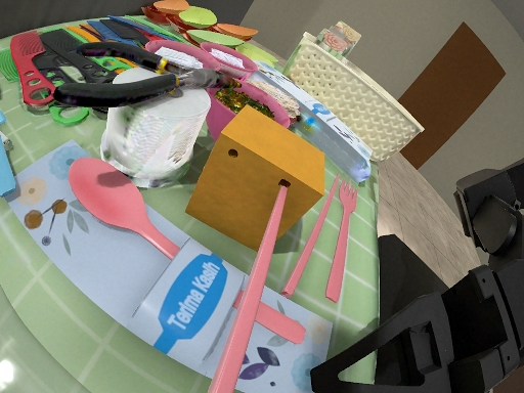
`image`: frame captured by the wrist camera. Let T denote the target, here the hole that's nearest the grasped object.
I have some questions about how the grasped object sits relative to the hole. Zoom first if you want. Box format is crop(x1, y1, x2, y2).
crop(220, 130, 330, 240)
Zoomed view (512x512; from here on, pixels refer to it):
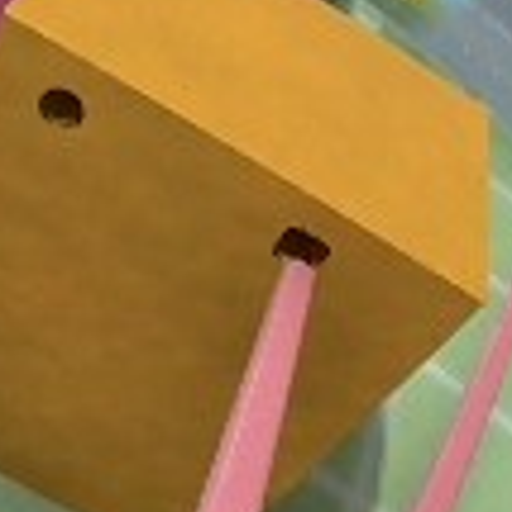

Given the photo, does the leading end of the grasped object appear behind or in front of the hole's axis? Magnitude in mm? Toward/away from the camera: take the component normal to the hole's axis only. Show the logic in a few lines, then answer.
Leading end at [298, 273], hole at [301, 250]
Gap along the axis ≈ 0.3 mm
Pushed straight in, it lands at [298, 271]
Its miss has a component of 20.6 px away from the viewer
Scale that way ≈ 7.86 px/mm
Offset = 20.6 / 7.86 = 2.6 mm
Answer: behind, 2.6 mm

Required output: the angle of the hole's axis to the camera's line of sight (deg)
36°

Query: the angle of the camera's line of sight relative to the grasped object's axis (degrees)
37°

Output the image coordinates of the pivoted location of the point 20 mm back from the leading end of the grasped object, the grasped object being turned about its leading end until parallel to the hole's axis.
[264, 407]
